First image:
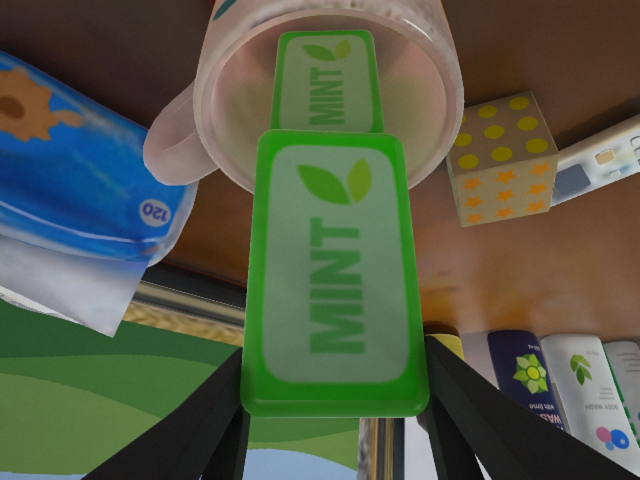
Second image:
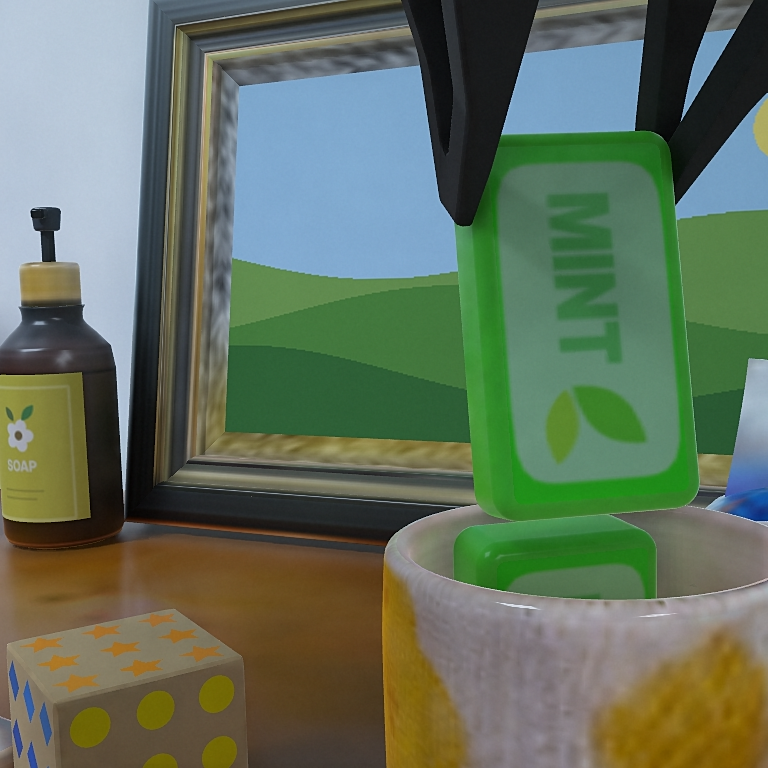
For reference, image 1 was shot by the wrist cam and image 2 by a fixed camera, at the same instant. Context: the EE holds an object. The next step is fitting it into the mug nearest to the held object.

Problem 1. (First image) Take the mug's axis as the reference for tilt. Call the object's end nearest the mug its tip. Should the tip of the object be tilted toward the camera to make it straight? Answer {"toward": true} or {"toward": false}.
{"toward": false}

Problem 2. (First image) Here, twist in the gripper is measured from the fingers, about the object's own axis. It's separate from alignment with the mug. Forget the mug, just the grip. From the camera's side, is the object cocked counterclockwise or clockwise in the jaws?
clockwise
